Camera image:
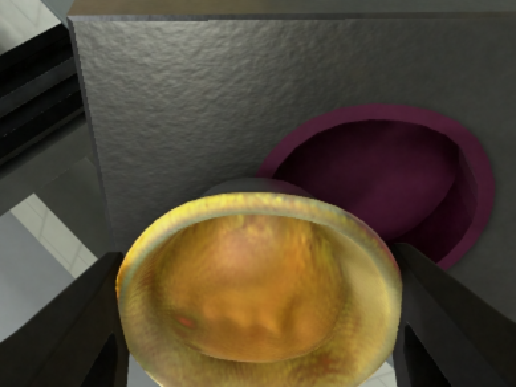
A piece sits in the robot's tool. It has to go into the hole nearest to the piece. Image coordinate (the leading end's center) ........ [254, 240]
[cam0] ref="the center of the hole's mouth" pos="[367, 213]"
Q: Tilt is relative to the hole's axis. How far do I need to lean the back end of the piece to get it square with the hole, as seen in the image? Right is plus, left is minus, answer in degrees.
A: -2°
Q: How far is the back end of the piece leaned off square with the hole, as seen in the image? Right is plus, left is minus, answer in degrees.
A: 2°
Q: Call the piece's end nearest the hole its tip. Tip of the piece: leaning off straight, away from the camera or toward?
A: Away
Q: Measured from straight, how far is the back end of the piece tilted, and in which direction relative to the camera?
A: 5°, toward the camera
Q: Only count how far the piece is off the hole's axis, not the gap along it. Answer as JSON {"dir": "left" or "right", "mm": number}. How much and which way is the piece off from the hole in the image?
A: {"dir": "left", "mm": 23}
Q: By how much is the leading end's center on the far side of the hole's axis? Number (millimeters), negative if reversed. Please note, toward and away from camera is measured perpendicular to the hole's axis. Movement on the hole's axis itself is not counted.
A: 0
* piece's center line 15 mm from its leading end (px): [256, 288]
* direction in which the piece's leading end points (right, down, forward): [-0.02, -0.56, 0.83]
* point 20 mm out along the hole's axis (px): [383, 283]
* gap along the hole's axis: 4 mm
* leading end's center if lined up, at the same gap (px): [369, 225]
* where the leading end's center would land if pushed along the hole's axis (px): [254, 228]
